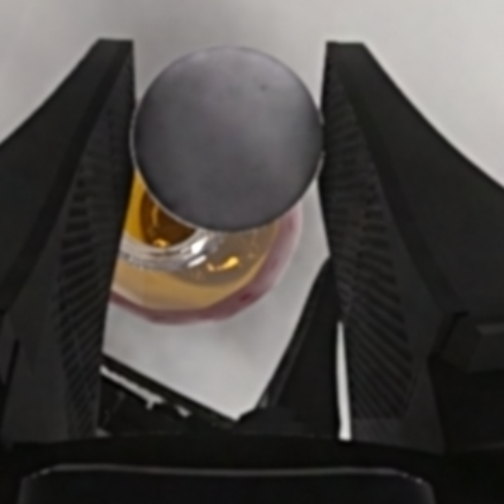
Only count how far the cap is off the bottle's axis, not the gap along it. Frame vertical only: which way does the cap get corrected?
Toward the bottom
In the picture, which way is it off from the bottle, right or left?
right
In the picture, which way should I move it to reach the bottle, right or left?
left
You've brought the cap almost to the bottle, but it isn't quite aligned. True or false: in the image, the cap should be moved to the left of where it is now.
True
